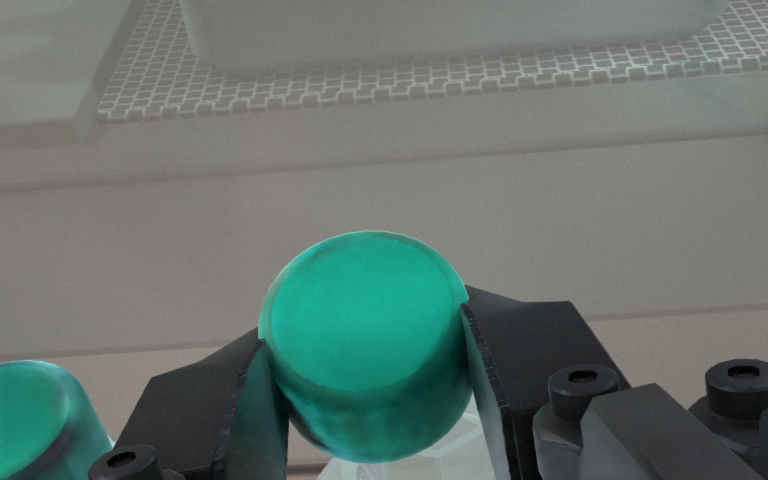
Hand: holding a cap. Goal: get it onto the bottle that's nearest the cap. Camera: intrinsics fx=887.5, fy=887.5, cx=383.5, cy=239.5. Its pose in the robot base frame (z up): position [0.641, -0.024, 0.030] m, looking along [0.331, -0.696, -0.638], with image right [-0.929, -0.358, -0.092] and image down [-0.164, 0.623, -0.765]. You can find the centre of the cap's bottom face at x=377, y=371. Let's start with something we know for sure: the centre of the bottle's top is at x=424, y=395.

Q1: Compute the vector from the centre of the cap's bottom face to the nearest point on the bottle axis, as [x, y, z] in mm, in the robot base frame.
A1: [-5.2, -5.3, 0.0]

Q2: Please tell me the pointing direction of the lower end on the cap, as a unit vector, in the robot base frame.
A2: [0.04, -0.21, -0.98]

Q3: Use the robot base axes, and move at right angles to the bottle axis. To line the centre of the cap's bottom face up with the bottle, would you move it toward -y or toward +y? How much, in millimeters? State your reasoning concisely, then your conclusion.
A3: Move to the right ≈ 7.0 mm, along [-0.90, -0.43, 0.00]
Move away from the viewer ≈ 2.6 mm, along [0.43, -0.90, 0.00]
y: 7.0 × -0.43 + 2.6 × -0.9 = -5.4 mm
=> 5.4 mm -y

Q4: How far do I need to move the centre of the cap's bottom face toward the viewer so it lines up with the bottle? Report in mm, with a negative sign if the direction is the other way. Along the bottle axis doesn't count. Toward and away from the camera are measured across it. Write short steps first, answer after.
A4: Lower end at x=377, y=371, bottle at x=424, y=395
Gap along the axis ≈ 10.0 mm
Pushed straight on, it lands at x=383, y=412
Its miss has a component of 12.2 px toward the viewer
Scale that way ≈ 4.76 px/mm
Offset = 12.2 / 4.76 = 2.6 mm
=> -2.6

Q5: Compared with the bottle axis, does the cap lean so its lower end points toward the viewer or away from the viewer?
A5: away

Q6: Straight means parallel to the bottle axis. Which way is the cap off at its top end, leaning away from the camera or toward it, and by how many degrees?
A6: Toward the camera, 12°

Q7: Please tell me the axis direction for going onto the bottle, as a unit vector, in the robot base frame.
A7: [0.00, 0.00, -1.00]

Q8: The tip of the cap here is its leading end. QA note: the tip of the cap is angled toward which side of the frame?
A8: Right

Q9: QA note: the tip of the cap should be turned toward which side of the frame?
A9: Left
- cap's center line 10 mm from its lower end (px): x=368, y=337
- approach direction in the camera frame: [0.09, 0.76, 0.64]
